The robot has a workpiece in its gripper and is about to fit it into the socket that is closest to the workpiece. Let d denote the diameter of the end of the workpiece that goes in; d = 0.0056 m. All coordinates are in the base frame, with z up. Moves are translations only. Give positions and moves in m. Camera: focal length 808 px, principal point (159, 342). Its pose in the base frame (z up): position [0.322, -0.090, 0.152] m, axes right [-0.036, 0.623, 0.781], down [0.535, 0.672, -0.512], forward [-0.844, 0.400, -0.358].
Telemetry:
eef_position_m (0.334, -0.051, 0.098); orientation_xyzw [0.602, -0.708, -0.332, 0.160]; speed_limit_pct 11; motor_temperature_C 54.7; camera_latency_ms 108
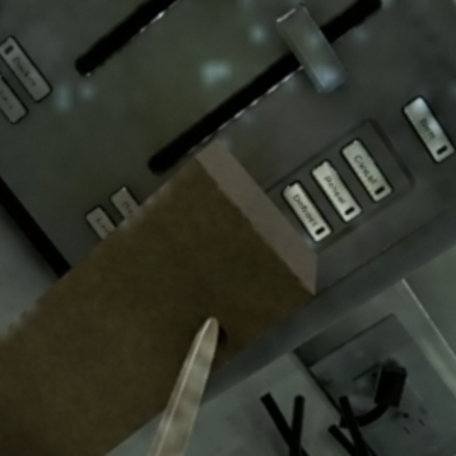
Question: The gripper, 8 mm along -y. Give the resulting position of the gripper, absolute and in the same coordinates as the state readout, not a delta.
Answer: (0.334, -0.059, 0.098)
